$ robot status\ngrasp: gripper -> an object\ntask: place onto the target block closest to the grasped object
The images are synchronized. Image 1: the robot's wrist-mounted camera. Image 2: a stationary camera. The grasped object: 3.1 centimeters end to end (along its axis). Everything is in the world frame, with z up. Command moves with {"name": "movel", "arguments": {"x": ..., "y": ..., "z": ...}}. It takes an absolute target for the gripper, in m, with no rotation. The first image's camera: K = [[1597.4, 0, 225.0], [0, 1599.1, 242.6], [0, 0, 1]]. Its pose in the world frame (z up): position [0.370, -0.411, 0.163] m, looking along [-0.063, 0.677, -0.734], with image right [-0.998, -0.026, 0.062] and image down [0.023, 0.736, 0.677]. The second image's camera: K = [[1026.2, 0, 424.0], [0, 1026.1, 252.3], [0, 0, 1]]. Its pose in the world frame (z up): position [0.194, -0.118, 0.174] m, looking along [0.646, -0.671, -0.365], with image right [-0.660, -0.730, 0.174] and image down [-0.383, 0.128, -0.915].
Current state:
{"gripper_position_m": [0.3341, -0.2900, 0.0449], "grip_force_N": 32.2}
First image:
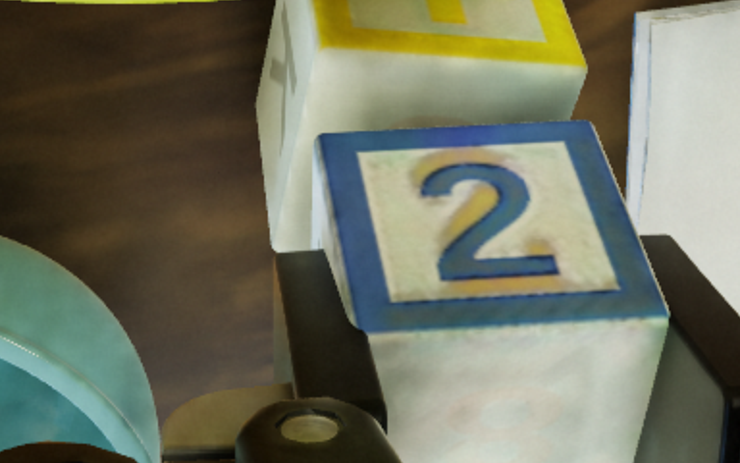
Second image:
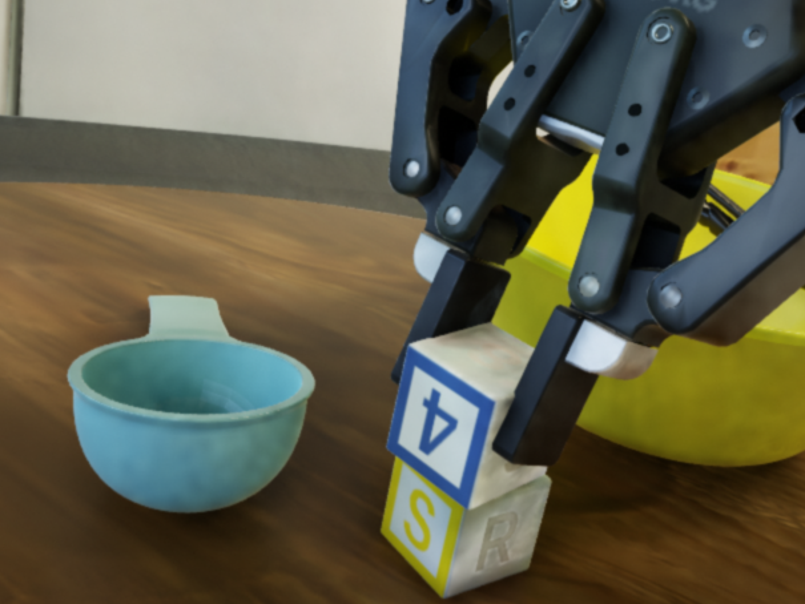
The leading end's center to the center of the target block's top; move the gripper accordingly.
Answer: {"name": "movel", "arguments": {"x": 0.3365, "y": -0.2966, "z": 0.0421}}
